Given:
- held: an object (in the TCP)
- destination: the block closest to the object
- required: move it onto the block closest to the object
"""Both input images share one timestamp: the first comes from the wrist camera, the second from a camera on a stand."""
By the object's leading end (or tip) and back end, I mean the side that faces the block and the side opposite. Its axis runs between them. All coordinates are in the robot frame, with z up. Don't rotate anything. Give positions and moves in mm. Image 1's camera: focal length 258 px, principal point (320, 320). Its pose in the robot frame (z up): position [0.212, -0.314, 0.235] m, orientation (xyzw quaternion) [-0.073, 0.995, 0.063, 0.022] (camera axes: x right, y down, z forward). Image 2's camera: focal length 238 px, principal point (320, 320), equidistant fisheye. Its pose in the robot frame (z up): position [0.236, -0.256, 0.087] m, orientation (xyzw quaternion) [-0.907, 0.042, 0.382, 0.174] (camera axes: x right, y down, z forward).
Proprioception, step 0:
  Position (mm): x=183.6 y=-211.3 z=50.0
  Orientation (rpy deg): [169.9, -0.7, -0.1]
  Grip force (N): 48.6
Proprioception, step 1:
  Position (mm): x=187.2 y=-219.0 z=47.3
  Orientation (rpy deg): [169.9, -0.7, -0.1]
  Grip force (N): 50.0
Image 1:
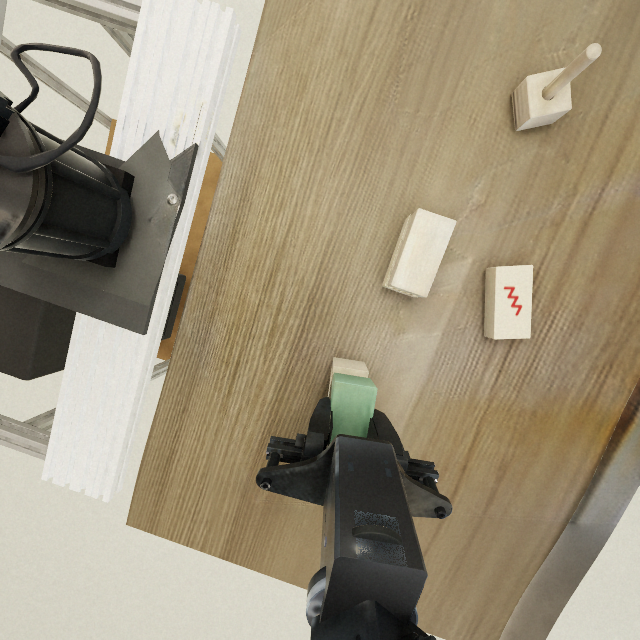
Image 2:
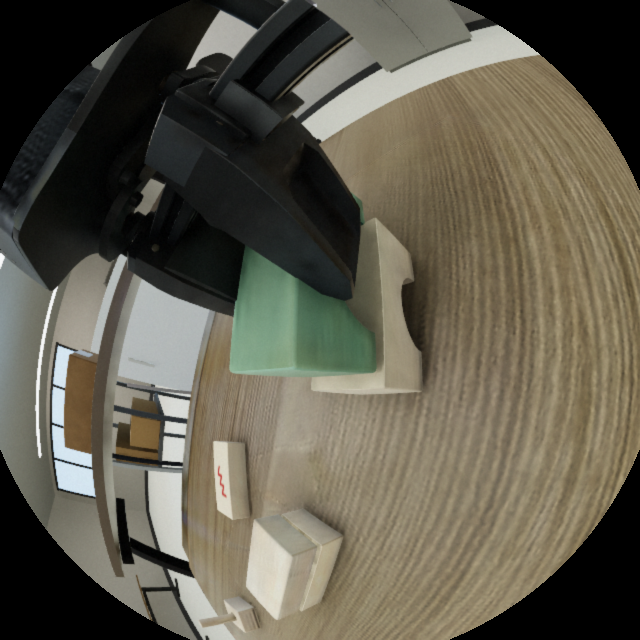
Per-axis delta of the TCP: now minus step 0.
x=3.6 y=-7.7 z=-2.7
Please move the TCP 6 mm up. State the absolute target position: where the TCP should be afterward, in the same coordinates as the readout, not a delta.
x=187.2 y=-219.0 z=53.3
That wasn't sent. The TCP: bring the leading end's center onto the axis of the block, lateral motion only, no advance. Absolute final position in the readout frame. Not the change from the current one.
x=188.5 y=-223.0 z=47.3
